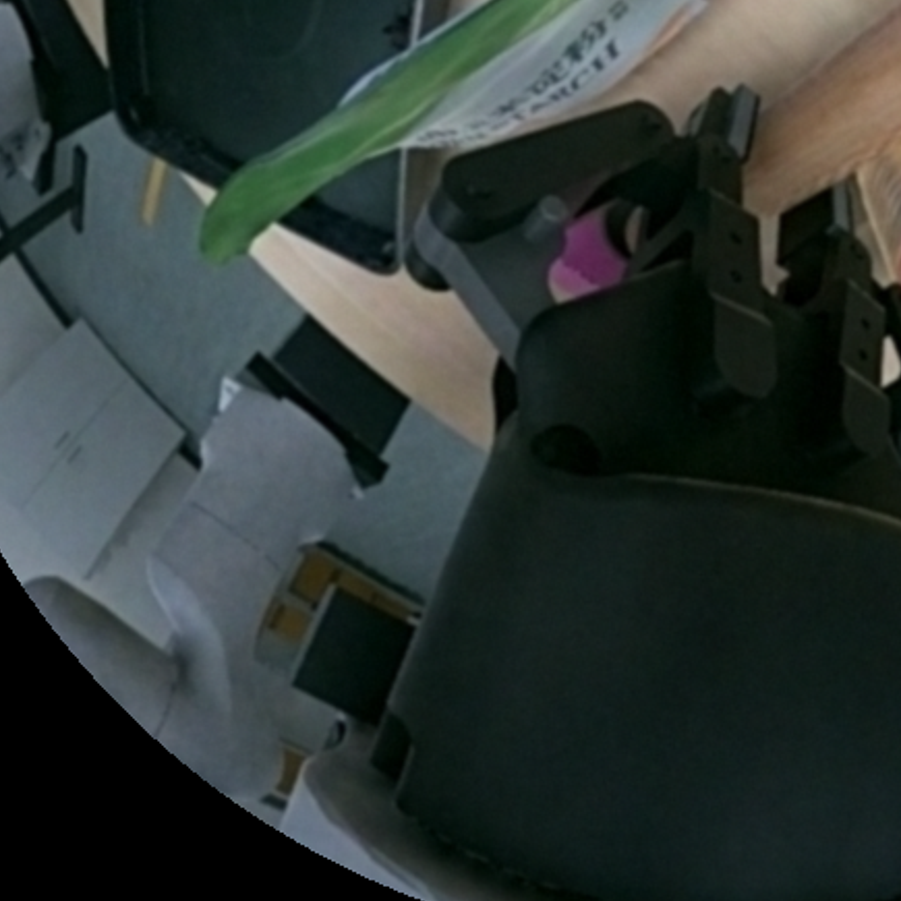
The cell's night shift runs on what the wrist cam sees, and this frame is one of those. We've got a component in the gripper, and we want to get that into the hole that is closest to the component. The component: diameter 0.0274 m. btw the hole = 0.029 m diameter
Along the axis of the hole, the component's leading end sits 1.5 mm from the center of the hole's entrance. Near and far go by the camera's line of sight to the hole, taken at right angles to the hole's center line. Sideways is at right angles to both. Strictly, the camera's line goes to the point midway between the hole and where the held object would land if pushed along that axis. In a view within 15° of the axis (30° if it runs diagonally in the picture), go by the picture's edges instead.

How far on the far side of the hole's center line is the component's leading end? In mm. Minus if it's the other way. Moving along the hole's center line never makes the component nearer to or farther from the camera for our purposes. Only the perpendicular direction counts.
+3.0
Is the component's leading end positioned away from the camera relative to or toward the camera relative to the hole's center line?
Away
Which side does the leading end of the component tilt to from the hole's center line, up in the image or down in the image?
Down
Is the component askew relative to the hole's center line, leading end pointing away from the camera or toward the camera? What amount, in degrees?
Toward, 4°
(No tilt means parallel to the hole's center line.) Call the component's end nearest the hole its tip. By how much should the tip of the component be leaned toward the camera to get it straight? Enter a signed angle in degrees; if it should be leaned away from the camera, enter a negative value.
-4°
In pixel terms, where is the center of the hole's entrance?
(640, 226)
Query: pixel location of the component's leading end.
(656, 238)
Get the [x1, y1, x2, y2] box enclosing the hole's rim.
[605, 190, 673, 262]
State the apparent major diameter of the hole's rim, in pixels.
74 px
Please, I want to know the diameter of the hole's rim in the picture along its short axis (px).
66 px
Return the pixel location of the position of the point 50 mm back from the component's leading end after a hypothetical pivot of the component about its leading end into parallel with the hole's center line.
(720, 203)
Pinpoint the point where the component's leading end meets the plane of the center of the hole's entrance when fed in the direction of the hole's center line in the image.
(655, 238)
